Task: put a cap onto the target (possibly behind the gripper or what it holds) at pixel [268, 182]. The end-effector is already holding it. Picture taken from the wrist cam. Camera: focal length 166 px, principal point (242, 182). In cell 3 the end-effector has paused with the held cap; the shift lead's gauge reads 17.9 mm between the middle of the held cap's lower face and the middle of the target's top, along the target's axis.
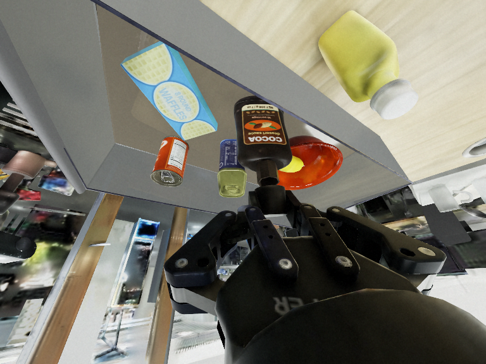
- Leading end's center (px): (269, 188)
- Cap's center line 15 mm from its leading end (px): (270, 203)
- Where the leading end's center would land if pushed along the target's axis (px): (267, 174)

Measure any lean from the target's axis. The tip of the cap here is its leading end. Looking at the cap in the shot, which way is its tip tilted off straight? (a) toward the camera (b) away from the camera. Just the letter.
a

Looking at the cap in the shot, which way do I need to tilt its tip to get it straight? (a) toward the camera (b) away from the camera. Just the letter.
b

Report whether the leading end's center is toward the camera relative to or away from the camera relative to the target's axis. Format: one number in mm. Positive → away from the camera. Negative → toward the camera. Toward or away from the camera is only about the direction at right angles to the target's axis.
-17

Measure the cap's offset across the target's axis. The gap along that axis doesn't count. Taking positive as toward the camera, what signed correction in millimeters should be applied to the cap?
-17 mm

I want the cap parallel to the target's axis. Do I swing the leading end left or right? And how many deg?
3 degrees left

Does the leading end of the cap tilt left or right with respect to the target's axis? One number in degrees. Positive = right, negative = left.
+3
